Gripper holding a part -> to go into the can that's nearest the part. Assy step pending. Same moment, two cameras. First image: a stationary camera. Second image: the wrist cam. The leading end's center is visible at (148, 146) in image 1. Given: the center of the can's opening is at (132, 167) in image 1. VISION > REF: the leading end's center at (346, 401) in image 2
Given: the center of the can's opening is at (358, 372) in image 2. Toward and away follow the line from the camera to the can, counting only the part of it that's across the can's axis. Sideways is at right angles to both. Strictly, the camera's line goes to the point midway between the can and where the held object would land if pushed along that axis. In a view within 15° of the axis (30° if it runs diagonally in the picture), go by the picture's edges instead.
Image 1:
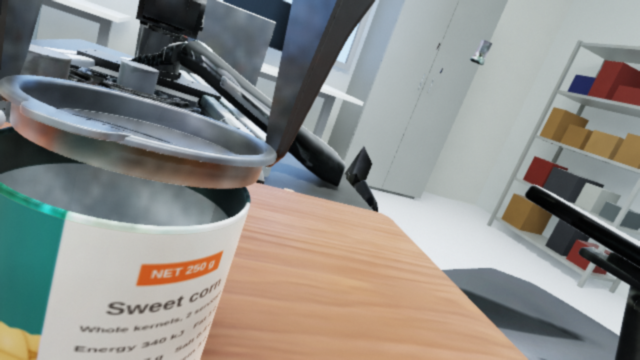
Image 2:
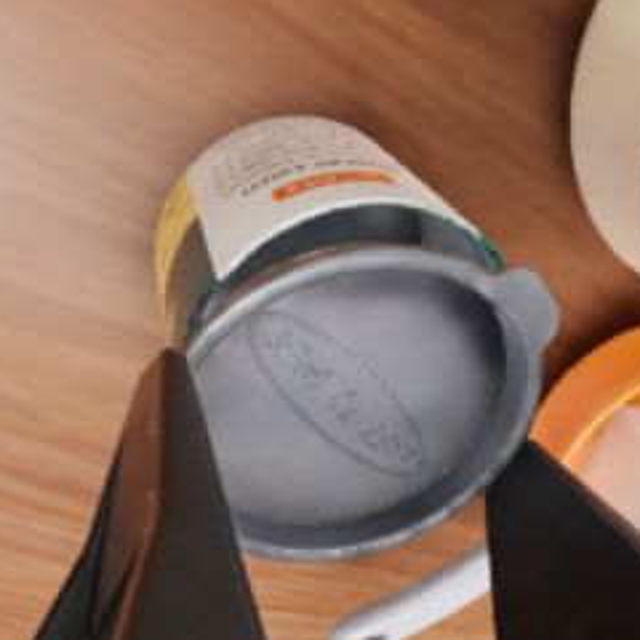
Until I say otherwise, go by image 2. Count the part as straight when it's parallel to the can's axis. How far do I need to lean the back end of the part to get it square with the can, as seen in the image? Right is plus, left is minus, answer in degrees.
3.8°
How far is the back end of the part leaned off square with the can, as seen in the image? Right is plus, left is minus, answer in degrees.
-3.8°
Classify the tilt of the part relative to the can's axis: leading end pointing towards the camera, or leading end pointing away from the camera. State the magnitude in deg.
2.4° towards
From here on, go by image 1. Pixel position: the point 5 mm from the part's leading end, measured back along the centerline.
(153, 128)
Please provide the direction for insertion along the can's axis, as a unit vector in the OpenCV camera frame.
[-0.33, 0.91, 0.25]
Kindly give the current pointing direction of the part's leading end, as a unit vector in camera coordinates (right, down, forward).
[-0.32, 0.93, 0.18]
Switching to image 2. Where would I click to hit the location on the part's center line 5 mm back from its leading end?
(354, 420)
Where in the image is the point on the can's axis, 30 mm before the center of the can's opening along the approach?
(423, 482)
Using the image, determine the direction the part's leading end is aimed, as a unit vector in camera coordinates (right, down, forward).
[-0.31, -0.51, 0.80]
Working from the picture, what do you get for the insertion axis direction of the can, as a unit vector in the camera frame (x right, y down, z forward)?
[-0.36, -0.44, 0.82]
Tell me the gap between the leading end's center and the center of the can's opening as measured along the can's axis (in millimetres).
5.5
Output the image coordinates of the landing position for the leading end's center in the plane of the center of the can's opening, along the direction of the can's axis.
(337, 383)
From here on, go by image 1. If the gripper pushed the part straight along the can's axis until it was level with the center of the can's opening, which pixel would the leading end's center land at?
(144, 165)
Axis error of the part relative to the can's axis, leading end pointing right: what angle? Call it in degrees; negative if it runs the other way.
-0.5
